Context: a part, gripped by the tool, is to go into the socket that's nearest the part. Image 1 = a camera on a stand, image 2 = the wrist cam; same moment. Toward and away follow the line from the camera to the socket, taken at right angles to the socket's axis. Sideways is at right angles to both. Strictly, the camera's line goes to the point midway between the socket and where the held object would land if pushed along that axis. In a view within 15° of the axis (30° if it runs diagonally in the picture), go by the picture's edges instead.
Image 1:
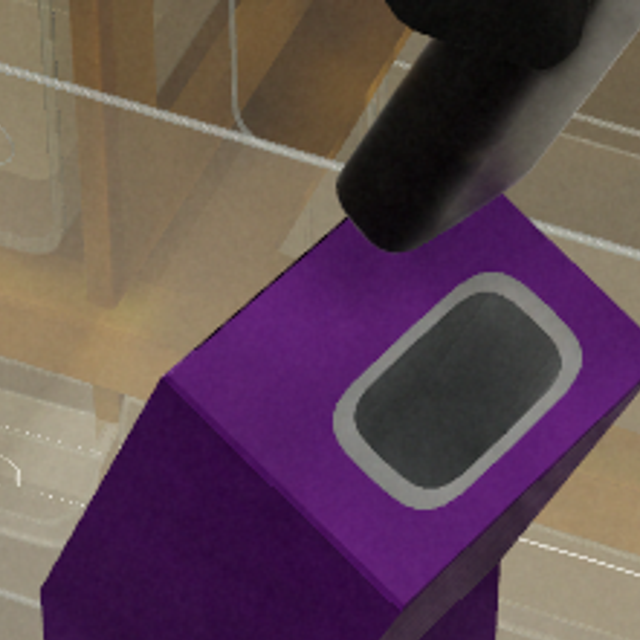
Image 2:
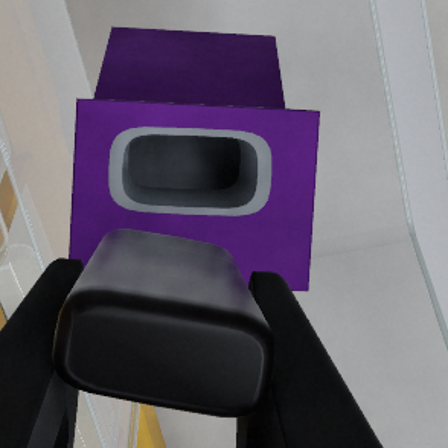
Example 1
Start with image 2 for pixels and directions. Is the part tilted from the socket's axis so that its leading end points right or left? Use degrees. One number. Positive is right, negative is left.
1
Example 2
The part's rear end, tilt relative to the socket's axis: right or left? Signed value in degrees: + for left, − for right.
1
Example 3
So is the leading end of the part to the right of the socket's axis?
No
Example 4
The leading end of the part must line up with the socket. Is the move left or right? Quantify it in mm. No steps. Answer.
Right, 3.7 mm
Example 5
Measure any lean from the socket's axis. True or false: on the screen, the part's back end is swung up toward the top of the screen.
True
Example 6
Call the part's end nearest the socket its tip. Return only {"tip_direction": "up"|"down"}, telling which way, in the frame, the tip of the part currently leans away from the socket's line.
{"tip_direction": "down"}
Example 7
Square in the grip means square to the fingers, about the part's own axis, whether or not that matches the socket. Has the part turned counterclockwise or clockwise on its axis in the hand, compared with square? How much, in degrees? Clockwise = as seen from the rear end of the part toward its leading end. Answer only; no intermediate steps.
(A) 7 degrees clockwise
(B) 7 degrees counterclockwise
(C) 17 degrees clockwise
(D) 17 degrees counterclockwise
A
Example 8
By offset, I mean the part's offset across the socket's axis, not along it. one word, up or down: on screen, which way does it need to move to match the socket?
up
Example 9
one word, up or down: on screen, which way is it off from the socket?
down
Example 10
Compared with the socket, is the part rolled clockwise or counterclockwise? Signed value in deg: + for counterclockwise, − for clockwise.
-7
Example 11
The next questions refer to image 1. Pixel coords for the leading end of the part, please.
(431, 177)
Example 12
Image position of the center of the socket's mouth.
(459, 388)
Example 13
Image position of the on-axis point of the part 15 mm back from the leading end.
(499, 83)
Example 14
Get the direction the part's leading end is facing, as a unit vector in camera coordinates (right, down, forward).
[-0.35, 0.36, 0.87]
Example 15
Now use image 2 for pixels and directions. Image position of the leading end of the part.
(164, 267)
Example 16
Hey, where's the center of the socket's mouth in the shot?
(189, 171)
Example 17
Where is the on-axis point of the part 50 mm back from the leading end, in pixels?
(163, 337)
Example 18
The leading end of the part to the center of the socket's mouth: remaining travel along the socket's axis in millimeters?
14.4 mm
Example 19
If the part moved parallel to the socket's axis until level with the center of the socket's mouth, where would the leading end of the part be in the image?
(164, 252)
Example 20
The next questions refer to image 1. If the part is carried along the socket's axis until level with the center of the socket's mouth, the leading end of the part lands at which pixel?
(376, 263)
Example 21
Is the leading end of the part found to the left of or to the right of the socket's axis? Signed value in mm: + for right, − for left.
-11.4
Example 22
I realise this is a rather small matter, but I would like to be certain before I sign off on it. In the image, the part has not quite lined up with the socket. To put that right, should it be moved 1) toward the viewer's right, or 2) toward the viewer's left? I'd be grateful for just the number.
1
